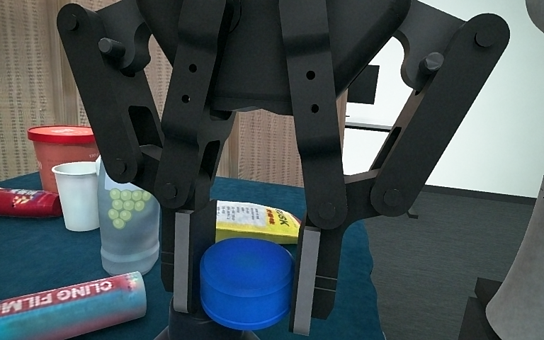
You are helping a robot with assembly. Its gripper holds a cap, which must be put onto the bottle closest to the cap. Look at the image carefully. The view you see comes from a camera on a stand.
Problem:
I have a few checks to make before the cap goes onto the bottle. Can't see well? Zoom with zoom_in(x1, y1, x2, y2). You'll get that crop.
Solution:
zoom_in(90, 70, 360, 340)
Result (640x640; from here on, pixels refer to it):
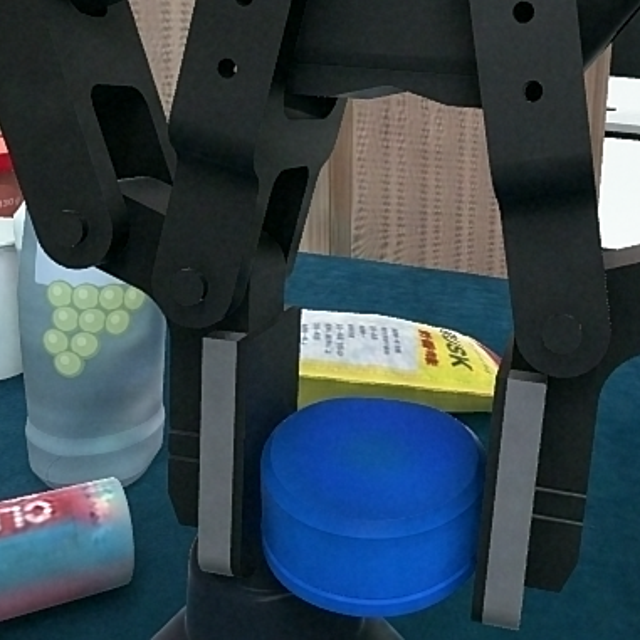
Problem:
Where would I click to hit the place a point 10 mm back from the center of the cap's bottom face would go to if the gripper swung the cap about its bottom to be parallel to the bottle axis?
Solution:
[379, 470]
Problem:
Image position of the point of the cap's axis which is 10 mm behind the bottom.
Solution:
[376, 476]
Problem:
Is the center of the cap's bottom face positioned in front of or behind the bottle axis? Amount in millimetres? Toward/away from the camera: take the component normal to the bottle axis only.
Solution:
In front, 5.9 mm
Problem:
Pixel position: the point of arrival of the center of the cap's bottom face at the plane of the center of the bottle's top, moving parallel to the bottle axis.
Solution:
[372, 564]
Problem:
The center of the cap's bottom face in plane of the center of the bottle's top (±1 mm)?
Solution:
No
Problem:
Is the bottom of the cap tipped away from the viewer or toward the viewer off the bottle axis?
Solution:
Away
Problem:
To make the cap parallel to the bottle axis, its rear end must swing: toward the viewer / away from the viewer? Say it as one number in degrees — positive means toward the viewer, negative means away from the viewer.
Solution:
-8
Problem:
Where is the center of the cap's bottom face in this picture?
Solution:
[375, 528]
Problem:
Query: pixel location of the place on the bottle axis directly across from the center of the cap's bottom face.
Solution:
[280, 505]
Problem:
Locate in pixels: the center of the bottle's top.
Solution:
[278, 539]
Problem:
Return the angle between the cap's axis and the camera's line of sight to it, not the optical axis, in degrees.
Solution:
48 degrees
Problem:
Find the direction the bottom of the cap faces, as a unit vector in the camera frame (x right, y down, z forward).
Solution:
[-0.04, 0.93, 0.37]
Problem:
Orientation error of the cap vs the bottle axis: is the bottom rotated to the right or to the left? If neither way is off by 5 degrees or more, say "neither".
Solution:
neither
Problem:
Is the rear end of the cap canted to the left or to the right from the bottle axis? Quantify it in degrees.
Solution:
Left, 3 degrees
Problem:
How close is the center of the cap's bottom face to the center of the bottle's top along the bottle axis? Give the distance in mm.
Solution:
6.2 mm
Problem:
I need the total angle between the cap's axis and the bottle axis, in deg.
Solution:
8 degrees
